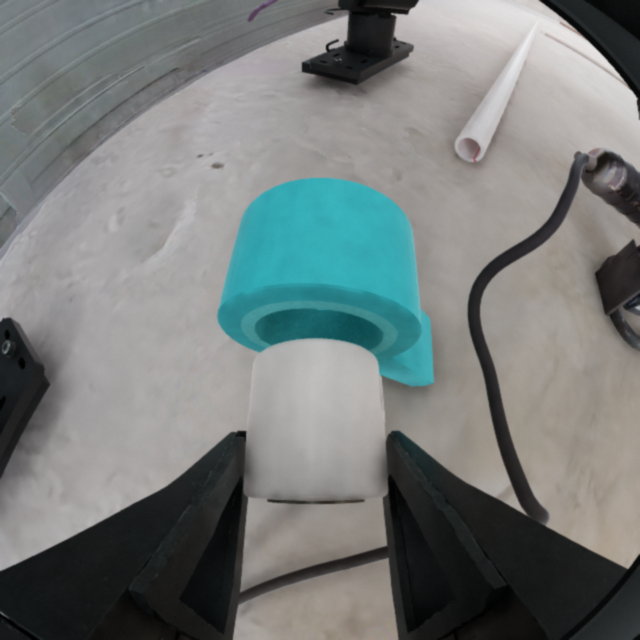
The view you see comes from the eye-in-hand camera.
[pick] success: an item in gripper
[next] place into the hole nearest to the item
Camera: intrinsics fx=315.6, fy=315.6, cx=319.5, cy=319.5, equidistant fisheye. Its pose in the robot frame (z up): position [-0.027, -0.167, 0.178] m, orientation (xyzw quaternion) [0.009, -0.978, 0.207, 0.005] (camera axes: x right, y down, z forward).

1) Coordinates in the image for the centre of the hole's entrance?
(318, 336)
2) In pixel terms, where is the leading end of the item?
(315, 366)
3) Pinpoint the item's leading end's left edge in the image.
(254, 365)
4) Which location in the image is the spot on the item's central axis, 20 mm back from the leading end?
(315, 425)
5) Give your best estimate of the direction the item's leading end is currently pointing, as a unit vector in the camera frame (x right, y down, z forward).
[0.00, -0.85, 0.53]
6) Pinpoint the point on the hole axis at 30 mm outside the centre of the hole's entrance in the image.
(311, 422)
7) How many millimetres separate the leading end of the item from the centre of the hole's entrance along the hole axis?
11.6 mm
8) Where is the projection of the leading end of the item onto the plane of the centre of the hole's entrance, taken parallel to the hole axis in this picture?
(318, 334)
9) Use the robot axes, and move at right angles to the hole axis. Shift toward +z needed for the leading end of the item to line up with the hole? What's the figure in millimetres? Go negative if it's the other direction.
-2.5
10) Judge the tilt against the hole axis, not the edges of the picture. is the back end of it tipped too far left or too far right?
right
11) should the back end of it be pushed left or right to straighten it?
left
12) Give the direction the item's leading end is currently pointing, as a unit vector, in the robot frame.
[0.02, -0.99, -0.14]
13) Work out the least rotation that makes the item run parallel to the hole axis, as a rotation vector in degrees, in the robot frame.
[-8, 0, -4]
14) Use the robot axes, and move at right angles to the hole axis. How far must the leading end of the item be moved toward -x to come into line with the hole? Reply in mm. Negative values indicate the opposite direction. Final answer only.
0.1
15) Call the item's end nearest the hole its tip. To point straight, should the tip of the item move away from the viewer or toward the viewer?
toward
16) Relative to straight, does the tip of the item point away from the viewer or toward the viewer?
away
